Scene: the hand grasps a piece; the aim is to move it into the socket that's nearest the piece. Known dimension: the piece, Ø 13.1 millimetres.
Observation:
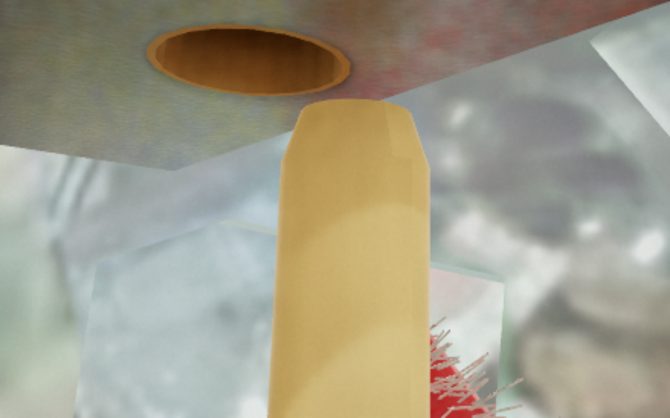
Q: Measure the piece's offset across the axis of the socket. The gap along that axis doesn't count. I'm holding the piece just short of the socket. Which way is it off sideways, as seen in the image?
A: Right.

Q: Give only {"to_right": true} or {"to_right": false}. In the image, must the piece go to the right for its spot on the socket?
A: {"to_right": false}
